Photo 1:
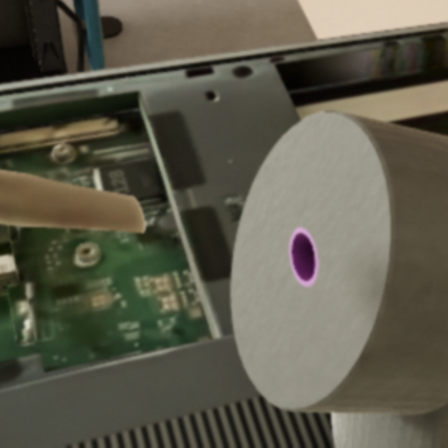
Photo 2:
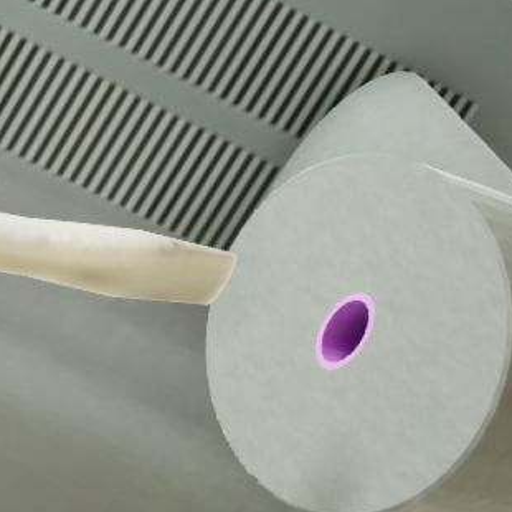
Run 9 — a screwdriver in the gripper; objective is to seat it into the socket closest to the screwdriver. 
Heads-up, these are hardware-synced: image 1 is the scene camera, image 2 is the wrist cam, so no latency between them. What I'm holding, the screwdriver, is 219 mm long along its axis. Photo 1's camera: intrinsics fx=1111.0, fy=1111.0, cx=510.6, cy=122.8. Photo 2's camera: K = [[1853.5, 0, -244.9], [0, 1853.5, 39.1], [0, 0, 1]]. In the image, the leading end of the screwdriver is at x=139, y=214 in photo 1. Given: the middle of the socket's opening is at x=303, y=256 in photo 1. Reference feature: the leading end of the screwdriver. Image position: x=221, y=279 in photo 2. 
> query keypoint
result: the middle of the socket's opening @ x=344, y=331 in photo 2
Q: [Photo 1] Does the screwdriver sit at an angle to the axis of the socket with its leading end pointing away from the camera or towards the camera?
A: Away
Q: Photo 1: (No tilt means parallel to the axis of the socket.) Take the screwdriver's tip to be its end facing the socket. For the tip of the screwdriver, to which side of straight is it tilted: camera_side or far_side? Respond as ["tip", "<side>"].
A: ["tip", "far_side"]
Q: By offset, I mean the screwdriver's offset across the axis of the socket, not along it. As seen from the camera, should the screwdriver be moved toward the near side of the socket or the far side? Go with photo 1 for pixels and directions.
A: near
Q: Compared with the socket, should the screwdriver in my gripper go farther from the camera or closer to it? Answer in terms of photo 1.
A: It should go closer to the camera.
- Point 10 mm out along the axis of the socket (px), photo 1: x=247, y=249
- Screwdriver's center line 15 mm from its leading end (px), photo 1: x=38, y=201
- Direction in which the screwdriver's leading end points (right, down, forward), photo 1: [0.68, 0.17, 0.71]
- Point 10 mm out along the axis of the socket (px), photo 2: x=295, y=317
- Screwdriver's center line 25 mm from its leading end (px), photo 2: x=73, y=256
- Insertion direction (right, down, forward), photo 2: [0.81, 0.26, 0.53]
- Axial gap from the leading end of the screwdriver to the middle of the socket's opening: 0.0277 m
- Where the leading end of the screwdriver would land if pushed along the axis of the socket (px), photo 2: x=364, y=319
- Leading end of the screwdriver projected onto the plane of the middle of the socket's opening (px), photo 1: x=302, y=237
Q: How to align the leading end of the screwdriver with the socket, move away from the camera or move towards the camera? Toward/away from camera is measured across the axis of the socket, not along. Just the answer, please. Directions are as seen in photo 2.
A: Away
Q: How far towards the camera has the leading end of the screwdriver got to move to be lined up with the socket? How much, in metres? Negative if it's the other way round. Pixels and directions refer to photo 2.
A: -0.0026
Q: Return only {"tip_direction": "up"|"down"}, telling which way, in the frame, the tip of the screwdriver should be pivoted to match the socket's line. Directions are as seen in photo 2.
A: {"tip_direction": "down"}
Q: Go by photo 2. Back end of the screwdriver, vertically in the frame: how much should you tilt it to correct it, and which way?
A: 5°, up
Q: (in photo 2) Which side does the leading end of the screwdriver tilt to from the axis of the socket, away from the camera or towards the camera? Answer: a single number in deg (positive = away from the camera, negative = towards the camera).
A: 1
